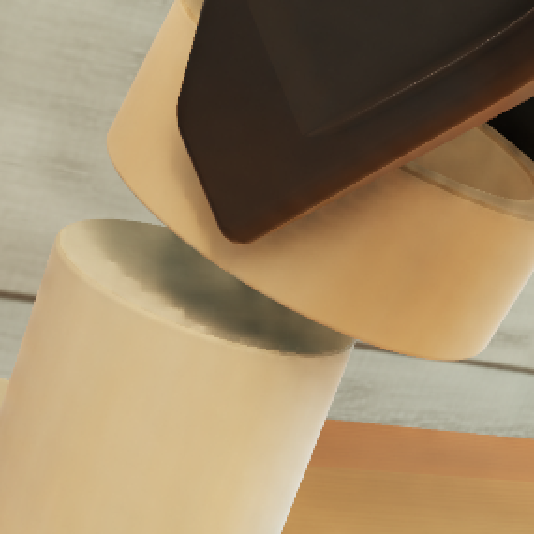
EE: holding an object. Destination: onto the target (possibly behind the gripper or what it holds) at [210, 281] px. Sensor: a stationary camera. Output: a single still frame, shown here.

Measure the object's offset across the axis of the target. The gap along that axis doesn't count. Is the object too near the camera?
No
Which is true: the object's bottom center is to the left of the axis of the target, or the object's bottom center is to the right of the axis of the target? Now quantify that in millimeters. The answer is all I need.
Right, 6.5 mm
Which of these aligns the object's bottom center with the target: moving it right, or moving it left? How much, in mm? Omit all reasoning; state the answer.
Left, 6.5 mm
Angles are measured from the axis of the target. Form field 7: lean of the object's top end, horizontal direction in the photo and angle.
Right, 9°
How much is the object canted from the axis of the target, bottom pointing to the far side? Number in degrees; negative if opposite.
3
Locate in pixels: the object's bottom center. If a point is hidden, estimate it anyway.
(302, 237)
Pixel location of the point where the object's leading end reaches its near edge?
(280, 306)
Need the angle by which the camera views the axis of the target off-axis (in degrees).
73°
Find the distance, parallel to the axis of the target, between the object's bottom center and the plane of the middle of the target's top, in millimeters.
6.0 mm
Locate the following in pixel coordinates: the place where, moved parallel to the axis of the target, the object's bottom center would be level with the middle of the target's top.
(281, 294)
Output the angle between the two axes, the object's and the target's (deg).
9°
